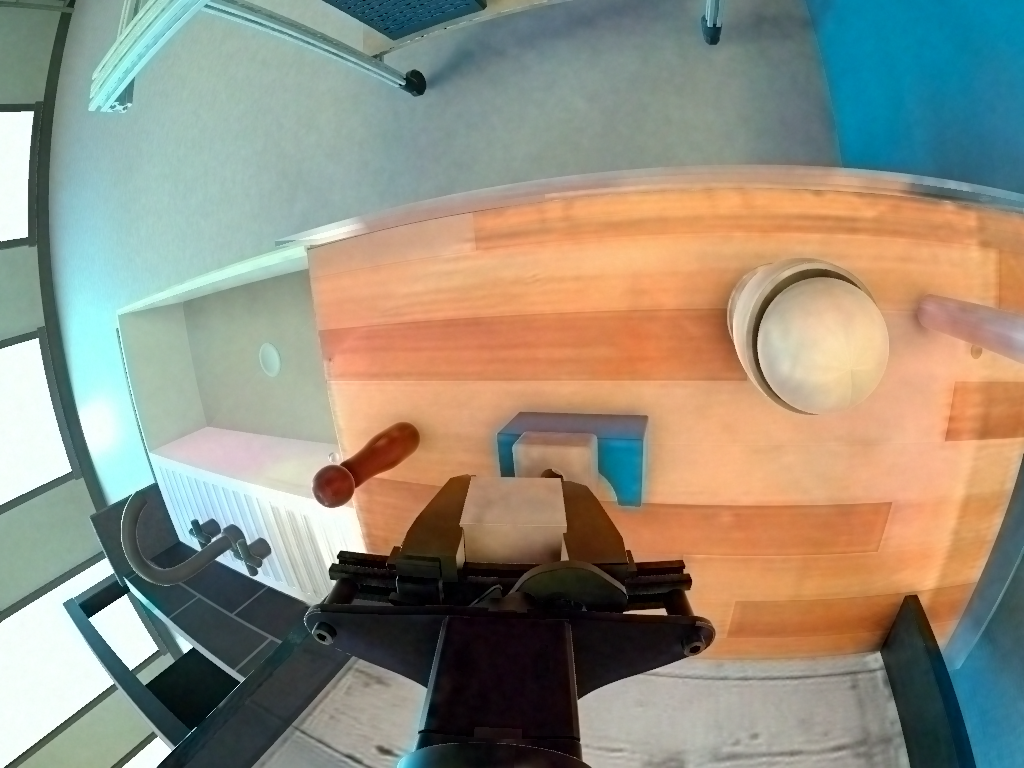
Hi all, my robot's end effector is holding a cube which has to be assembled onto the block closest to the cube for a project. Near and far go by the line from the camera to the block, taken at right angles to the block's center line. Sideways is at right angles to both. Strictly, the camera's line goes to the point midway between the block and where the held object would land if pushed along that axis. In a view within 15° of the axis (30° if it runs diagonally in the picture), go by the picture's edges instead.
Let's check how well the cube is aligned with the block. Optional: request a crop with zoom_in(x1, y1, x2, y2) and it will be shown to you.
zoom_in(390, 370, 620, 600)
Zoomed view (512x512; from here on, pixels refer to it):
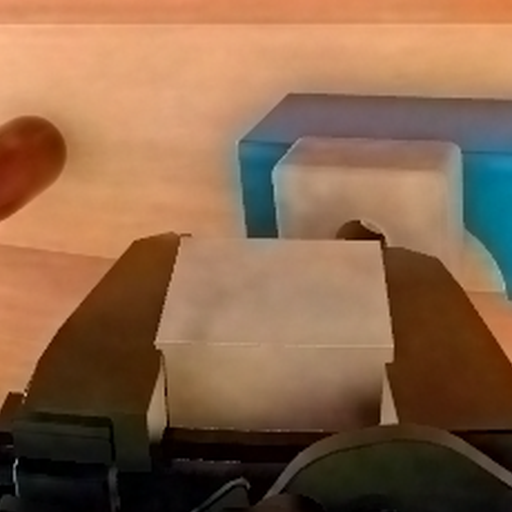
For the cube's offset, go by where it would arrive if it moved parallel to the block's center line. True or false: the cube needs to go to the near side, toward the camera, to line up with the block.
True
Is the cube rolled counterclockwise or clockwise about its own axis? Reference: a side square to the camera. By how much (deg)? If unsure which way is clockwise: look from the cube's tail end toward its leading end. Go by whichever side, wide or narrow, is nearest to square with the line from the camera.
Counterclockwise, 2.1°
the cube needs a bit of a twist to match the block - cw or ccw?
ccw
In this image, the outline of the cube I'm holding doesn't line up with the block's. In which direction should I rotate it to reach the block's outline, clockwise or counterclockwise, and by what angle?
Counterclockwise, 5.9°.
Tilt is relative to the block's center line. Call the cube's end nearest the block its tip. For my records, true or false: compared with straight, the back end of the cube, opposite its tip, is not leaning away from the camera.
True
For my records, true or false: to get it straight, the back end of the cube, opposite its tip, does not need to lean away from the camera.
False
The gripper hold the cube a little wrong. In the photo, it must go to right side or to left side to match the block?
Right side
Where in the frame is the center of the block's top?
(360,248)
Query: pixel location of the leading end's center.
(279,319)
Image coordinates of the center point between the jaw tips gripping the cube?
(280,311)
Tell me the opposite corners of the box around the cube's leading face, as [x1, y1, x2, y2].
[181, 236, 380, 394]
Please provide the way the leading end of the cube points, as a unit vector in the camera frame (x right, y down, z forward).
[0.04, -0.27, 0.96]
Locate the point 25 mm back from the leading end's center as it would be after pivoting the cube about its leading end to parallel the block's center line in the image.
(216,412)
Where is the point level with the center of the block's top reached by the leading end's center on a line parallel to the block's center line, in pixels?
(319,260)
